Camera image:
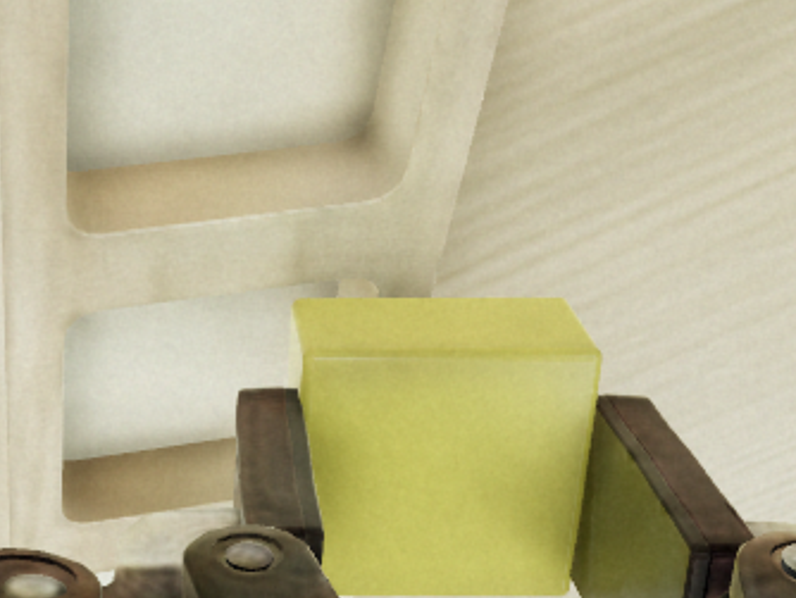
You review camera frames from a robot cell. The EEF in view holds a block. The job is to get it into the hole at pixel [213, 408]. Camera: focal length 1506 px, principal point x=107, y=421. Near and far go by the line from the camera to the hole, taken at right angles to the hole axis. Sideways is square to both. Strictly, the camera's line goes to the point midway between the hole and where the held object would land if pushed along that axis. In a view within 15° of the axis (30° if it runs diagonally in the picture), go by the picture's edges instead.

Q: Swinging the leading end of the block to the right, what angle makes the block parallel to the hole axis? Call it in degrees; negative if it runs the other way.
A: -5
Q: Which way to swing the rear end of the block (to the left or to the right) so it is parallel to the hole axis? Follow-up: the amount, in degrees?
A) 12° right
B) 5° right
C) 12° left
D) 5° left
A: B
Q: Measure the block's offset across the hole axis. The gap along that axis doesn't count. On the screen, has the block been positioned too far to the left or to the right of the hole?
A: It has been positioned too far to the right.
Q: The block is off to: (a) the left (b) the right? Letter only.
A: b
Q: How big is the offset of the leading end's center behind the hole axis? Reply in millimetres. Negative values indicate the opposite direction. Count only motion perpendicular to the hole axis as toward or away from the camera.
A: -0.3
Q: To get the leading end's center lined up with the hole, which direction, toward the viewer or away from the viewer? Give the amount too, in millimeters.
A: 0.3 mm away
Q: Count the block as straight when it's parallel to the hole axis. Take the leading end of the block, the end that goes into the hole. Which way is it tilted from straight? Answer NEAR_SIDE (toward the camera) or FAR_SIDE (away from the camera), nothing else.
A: FAR_SIDE
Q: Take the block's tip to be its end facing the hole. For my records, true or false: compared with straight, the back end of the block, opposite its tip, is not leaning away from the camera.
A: True
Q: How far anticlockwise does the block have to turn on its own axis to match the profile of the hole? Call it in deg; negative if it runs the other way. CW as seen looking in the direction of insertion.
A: -1
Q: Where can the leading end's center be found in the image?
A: x=418, y=415
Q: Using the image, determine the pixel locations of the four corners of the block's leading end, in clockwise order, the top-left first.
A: x=290, y=295, x=567, y=294, x=537, y=527, x=280, y=527
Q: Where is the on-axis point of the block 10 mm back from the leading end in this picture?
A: x=432, y=453
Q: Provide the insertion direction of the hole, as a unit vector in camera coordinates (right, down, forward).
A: [-0.22, -0.72, 0.66]
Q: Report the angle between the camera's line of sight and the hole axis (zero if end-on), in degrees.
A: 50
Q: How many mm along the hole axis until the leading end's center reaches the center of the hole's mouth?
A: 14.1 mm
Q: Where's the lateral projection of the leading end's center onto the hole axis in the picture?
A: x=244, y=491
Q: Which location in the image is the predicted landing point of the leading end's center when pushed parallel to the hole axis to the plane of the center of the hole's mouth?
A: x=378, y=335
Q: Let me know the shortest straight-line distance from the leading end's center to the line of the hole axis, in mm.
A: 22.7
